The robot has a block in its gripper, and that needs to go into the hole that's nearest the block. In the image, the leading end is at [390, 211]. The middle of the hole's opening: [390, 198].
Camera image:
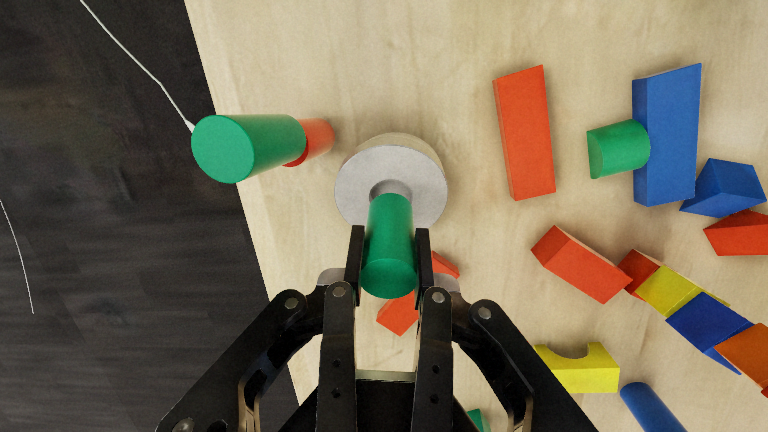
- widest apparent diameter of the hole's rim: 44 px
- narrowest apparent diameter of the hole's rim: 36 px
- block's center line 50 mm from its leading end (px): [388, 266]
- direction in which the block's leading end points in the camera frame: [0.04, -0.58, 0.81]
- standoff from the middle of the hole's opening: 21.2 mm
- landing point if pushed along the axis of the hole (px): [390, 193]
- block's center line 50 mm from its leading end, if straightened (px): [389, 268]

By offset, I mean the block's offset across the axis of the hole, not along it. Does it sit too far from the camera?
No.

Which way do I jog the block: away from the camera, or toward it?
away

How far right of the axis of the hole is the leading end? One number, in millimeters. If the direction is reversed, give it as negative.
0.0

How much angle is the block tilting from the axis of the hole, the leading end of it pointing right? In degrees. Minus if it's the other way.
0

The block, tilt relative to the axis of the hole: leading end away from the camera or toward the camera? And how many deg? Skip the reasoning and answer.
away, 2°
